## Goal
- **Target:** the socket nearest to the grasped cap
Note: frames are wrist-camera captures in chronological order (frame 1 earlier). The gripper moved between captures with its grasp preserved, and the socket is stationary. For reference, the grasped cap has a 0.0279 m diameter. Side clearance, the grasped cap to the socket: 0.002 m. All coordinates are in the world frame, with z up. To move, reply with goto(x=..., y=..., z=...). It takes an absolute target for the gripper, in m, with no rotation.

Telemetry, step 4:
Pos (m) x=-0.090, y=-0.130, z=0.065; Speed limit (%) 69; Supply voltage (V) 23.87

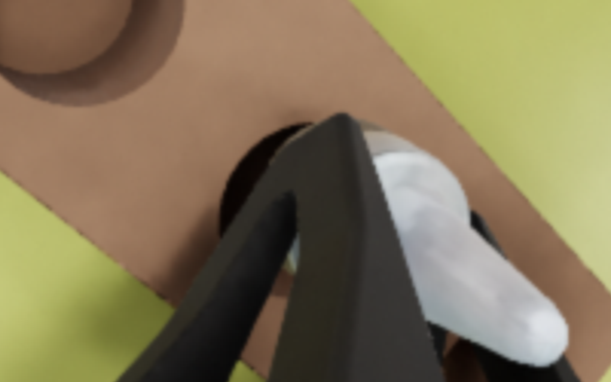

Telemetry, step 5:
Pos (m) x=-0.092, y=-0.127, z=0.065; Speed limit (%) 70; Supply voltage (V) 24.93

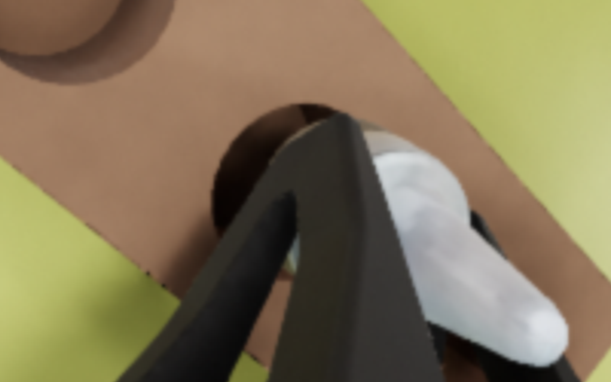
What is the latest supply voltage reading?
24.93 V
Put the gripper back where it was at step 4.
goto(x=-0.090, y=-0.130, z=0.065)
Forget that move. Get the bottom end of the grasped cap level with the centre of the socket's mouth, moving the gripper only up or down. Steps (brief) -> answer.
Now at x=-0.092, y=-0.127, z=0.065
Move by x=0.000, y=0.000, z=-0.012
x: -0.092 + 0.000 = -0.092
y: -0.127 + 0.000 = -0.127
z: 0.065 - 0.012 = 0.053
So: goto(x=-0.092, y=-0.127, z=0.053)
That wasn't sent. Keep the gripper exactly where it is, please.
goto(x=-0.092, y=-0.127, z=0.065)
